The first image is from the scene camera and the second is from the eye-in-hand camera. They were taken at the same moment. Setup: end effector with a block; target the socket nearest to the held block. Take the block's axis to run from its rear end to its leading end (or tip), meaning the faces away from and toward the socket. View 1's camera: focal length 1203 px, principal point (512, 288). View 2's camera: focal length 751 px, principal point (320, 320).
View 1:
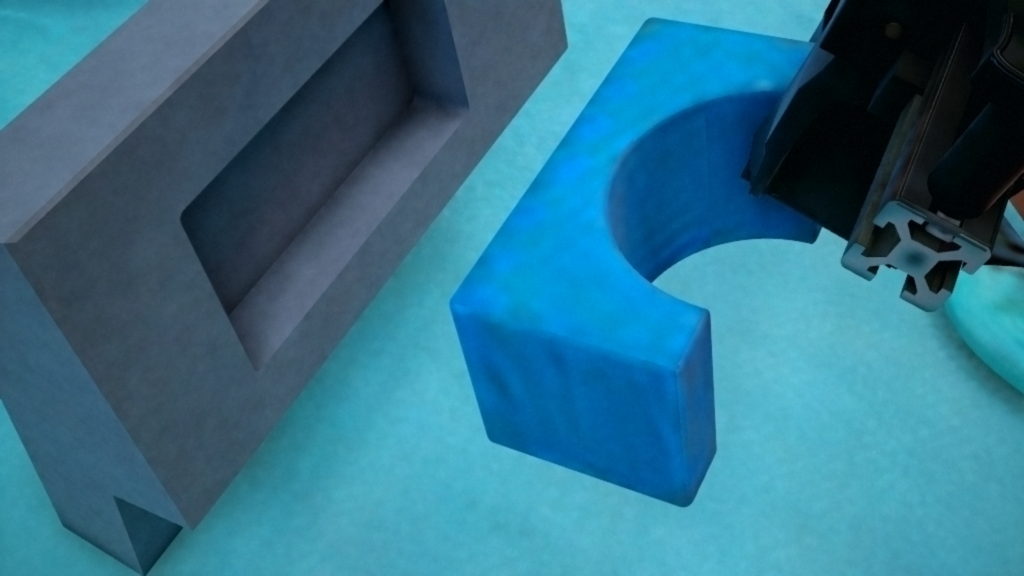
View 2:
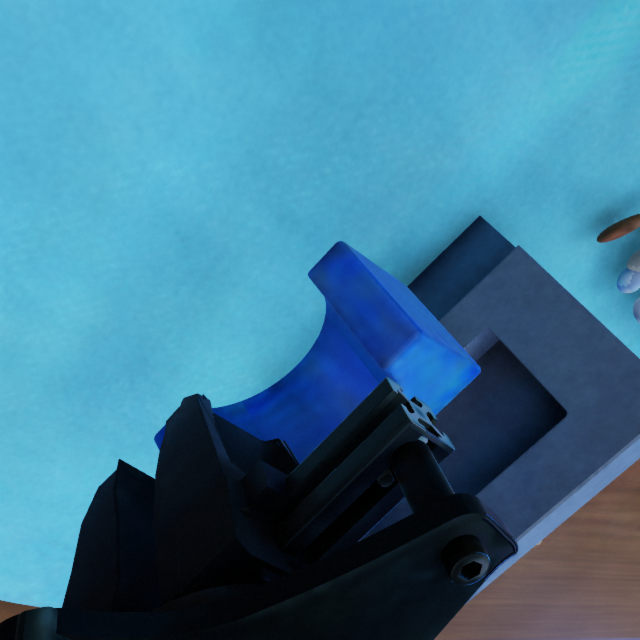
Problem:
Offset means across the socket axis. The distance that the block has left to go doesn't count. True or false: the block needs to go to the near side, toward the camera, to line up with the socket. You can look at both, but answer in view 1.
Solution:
True

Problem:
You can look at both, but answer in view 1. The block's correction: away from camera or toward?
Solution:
Toward the camera.

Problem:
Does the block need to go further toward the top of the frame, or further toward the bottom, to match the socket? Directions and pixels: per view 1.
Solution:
Further toward the top

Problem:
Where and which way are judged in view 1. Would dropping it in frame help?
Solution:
No

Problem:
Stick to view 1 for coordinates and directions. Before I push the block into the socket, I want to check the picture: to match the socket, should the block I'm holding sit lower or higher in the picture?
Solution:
higher
